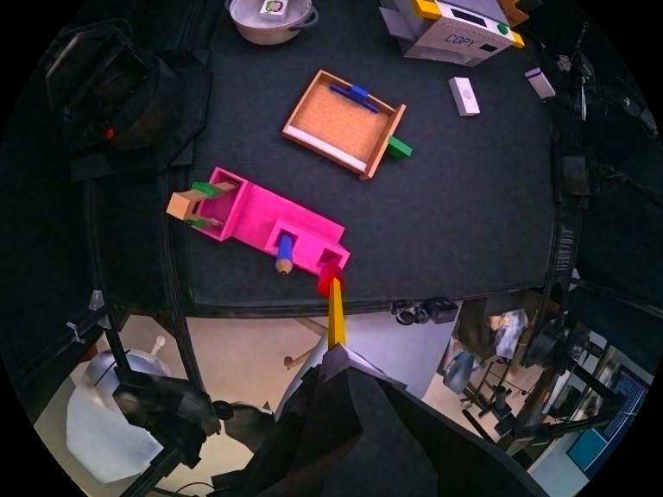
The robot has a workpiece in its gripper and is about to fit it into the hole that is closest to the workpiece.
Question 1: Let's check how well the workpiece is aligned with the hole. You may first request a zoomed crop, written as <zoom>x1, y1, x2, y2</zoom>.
<zoom>290, 210, 390, 310</zoom>
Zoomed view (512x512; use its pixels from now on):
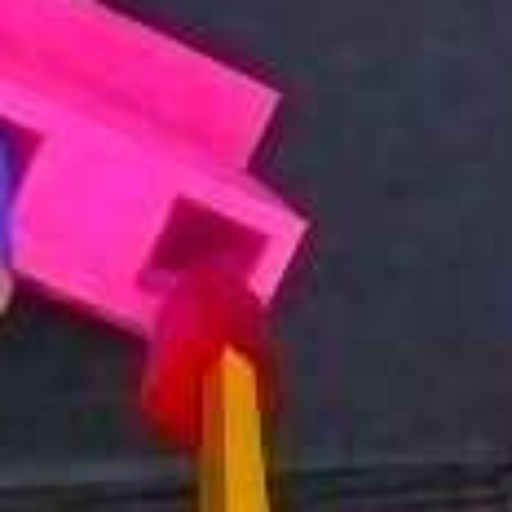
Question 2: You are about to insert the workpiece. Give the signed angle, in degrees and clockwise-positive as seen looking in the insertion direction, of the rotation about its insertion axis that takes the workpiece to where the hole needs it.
-11°
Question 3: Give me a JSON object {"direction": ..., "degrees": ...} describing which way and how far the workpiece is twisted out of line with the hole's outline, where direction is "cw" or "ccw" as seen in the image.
{"direction": "cw", "degrees": 11}
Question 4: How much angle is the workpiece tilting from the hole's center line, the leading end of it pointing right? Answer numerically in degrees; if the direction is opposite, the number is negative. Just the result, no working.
10
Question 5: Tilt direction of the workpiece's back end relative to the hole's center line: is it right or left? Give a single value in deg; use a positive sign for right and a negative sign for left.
-10
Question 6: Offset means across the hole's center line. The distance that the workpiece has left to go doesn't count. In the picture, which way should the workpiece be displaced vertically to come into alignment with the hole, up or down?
Up
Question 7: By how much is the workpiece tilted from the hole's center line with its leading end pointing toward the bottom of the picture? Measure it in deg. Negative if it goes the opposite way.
2
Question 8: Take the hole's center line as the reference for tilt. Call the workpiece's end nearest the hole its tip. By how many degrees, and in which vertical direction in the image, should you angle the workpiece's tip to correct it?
2° up
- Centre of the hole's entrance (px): (200, 263)
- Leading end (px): (209, 305)
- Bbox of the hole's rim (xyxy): [129, 194, 270, 331]
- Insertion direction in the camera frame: [-0.18, -0.19, 0.97]
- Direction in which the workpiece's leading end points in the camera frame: [0.00, -0.15, 0.99]
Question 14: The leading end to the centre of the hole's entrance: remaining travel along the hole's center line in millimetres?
Can't tell exactly from this far: roughly 0 to 21 mm. A closer look would settle it.
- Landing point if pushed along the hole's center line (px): (198, 287)
